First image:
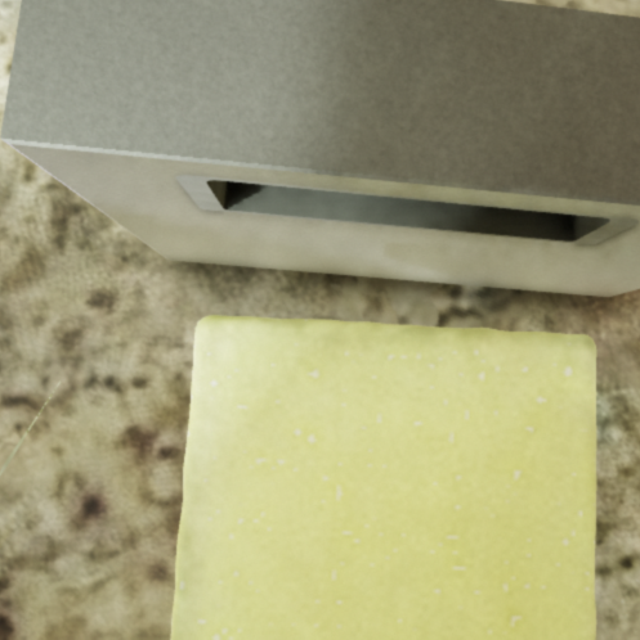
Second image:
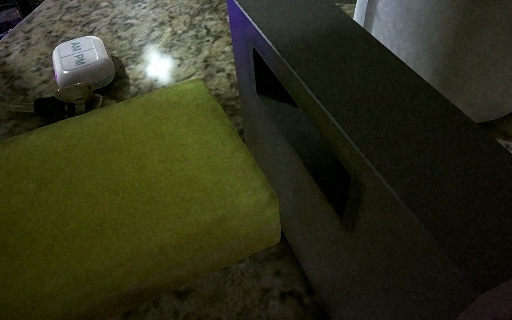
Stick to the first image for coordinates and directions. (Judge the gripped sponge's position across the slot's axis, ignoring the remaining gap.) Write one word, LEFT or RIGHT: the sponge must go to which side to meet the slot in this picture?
RIGHT
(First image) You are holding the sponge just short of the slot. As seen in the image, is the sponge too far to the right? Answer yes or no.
No
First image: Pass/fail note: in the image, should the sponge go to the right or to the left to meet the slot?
To the right
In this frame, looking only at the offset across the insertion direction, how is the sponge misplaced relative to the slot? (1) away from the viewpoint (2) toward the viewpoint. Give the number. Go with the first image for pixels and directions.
1
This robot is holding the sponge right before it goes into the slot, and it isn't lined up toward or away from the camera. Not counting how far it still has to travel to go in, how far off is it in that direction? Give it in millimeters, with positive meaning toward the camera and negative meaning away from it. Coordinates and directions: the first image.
-1.8 mm
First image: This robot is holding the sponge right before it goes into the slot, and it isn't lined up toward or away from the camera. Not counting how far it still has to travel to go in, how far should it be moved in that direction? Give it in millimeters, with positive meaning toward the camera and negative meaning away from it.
+1.8 mm
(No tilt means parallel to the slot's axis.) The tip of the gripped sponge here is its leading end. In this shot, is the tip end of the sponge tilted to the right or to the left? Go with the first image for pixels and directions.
It's tilted to the left.
